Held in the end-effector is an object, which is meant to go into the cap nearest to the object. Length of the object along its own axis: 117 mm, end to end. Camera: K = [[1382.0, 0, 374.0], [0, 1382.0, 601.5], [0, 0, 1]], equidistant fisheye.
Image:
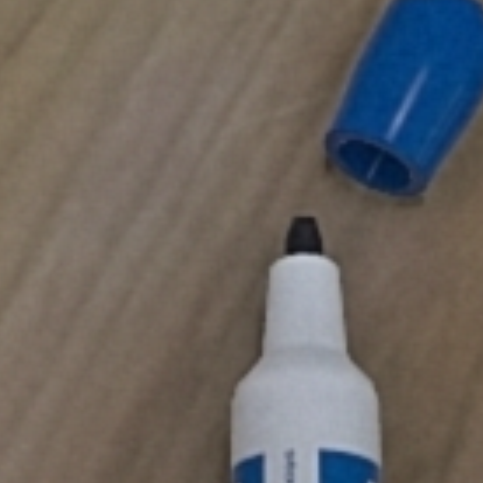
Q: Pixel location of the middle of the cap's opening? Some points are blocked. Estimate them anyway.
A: (374, 165)
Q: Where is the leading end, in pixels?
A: (299, 212)
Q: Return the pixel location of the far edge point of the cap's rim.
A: (366, 179)
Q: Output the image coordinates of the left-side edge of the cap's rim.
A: (338, 146)
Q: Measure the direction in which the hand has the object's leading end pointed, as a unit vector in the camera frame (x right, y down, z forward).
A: [-0.02, -0.97, 0.22]
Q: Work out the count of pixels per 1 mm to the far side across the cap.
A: 3.2
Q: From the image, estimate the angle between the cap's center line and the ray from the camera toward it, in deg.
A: 65.0
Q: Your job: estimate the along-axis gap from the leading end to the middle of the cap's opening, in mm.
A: 10.6
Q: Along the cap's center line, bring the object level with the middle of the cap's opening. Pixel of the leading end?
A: (334, 148)
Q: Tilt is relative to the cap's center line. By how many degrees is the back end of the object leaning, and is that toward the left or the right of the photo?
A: 24.6°, toward the right.
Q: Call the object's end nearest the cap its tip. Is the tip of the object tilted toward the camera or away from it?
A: away
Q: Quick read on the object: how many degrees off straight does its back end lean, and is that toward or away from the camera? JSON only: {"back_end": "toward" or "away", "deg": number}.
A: {"back_end": "toward", "deg": 10.0}
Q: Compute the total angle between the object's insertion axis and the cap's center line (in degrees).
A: 26.5
